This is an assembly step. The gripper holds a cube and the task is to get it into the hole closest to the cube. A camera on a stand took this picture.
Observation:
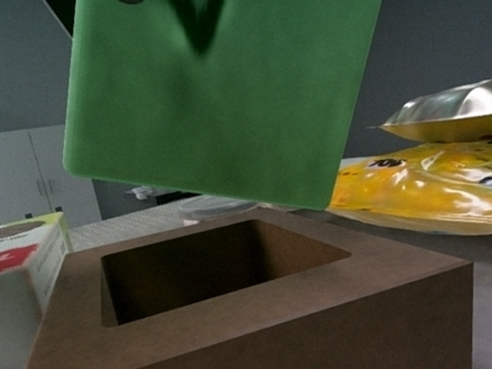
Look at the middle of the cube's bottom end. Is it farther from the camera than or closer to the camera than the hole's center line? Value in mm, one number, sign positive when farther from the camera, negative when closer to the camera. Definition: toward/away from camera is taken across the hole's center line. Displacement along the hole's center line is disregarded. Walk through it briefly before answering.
Leading end at (180, 180), hole at (204, 255)
Gap along the axis ≈ 26.7 mm
Pushed straight in, it lands at (195, 257)
Its miss has a component of 0.2 px closer to the camera
Scale that way ≈ 0.83 px/mm
Offset = 0.2 / 0.83 = 0.2 mm
So: -0.2
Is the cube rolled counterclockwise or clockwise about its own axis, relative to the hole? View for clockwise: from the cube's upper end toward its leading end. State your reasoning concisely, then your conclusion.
Across its leading end, its midline runs from (66, 162) to (272, 194)
Matched to the hole, that would run from (67, 162) to (274, 195)
So it's rolled about 3° counterclockwise
So: Counterclockwise
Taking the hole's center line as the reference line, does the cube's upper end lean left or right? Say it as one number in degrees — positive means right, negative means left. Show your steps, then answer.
Leading end at (180, 180)
50 mm back along its center line: (206, 10)
If it were straight, that would be at (146, 7)
The difference has a component of 58.9 px right
At about 3.44 px/mm, that's 58.9 / 3.44 = 17.1 mm
Its upper end leans asin(17.1 / 50) = 20° that way, so its leading end points left
So: 20
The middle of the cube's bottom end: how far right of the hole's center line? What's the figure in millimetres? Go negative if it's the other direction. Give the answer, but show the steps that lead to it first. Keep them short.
Leading end at (180, 180), hole at (204, 255)
Gap along the axis ≈ 26.7 mm
Pushed straight in, it lands at (195, 257)
Its miss has a component of 9.3 px left
Scale that way ≈ 2.92 px/mm
Offset = 9.3 / 2.92 = 3.2 mm
So: -3.2
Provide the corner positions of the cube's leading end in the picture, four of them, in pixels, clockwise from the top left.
(68, 155), (233, 182), (335, 214), (62, 175)
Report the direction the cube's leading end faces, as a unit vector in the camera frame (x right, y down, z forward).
[-0.18, 0.96, 0.23]
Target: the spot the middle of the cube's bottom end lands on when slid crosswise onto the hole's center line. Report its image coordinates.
(189, 178)
